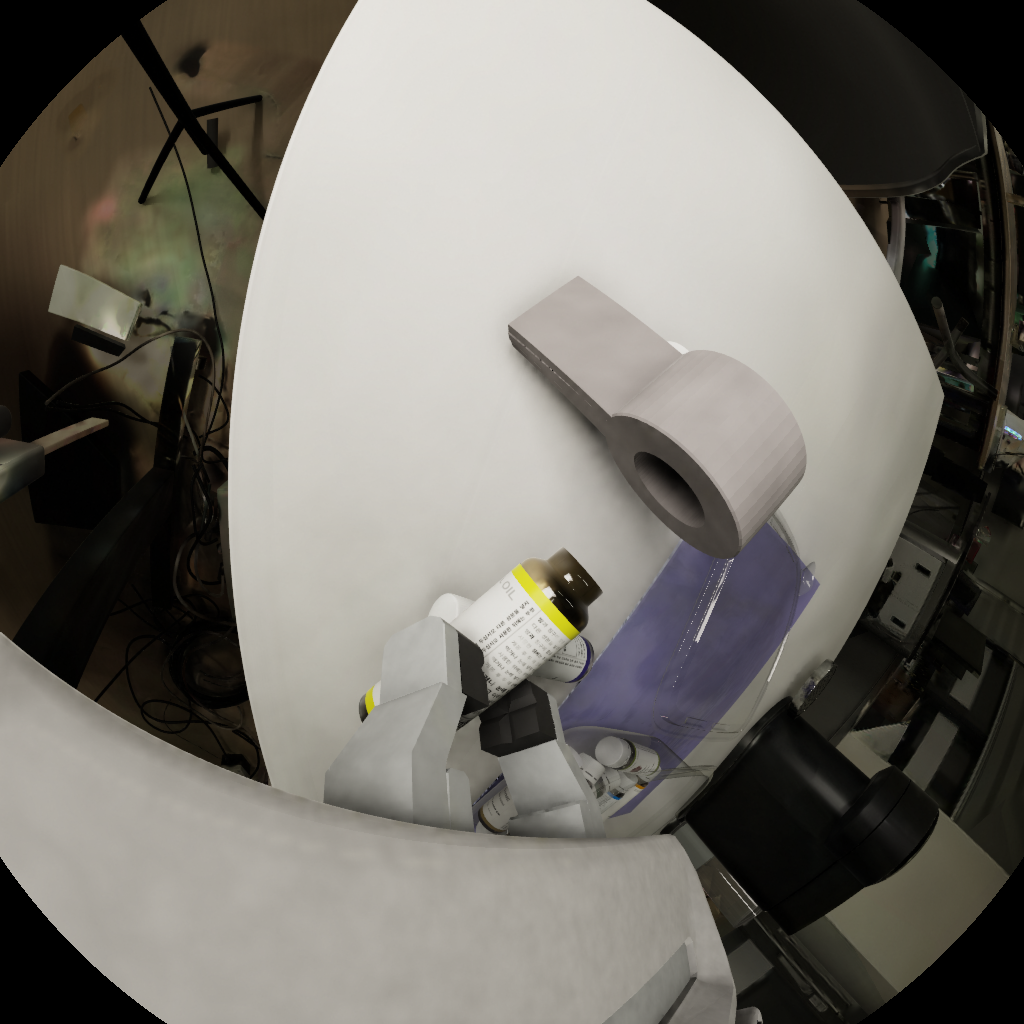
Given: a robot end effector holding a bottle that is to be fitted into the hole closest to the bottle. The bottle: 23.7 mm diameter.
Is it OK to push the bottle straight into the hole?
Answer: Not yet. Move the bottle 1.9 mm away from the viewer. Then slide it straight in.
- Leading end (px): [582, 569]
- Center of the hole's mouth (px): [668, 490]
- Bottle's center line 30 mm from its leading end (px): [494, 645]
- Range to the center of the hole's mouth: 11.9 cm
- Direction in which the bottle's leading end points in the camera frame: [0.76, -0.65, 0.03]
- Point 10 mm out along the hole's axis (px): [643, 514]
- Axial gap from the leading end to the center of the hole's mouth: 32.2 mm
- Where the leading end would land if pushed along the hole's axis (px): [670, 488]
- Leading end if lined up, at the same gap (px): [582, 570]
